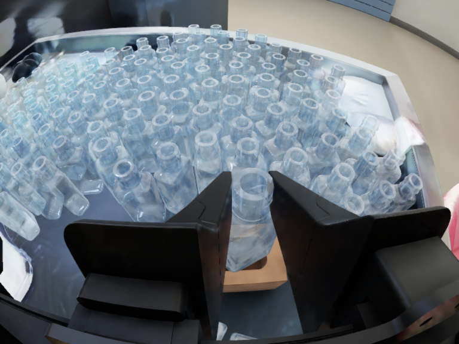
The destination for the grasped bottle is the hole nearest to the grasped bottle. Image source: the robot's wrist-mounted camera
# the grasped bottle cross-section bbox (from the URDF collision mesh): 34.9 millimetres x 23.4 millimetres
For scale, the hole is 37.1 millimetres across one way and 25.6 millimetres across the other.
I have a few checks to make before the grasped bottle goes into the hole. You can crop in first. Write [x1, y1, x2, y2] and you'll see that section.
[180, 160, 310, 290]
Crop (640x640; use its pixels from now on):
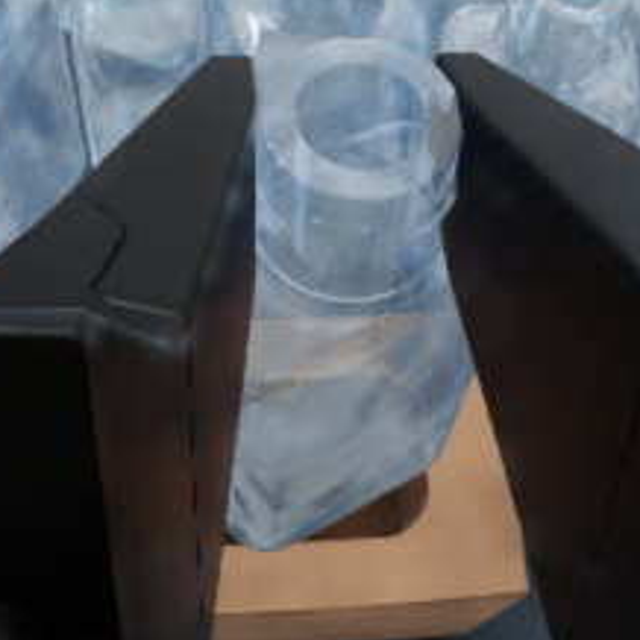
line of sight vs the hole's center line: 15.8°
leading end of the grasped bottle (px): (315,450)
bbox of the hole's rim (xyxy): [175, 375, 428, 545]
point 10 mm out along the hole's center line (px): (306,440)
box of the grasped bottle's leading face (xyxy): [191, 352, 436, 554]
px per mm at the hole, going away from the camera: 6.4
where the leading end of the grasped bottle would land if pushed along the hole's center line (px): (312,459)
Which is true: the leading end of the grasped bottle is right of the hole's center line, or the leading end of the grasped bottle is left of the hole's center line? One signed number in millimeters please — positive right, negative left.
2
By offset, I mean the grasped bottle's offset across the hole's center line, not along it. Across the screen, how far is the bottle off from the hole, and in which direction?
2 mm to the right
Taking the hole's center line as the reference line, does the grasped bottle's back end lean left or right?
left
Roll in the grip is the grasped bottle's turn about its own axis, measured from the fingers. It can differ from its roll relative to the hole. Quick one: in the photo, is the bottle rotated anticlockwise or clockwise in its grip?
It's rotated anticlockwise in its grip.
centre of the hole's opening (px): (301,459)
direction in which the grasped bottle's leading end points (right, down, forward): [0.00, 0.64, 0.77]
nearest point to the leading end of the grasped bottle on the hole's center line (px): (304,449)
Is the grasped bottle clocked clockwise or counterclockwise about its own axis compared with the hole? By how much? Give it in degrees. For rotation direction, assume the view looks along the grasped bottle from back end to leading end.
counterclockwise, 26.4°
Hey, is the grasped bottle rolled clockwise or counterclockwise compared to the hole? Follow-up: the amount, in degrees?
counterclockwise, 26.4°
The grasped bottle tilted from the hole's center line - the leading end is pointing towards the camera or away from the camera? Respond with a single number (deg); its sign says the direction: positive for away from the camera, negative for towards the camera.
-4.1
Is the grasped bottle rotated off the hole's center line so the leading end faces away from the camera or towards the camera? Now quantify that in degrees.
towards, 4.1°
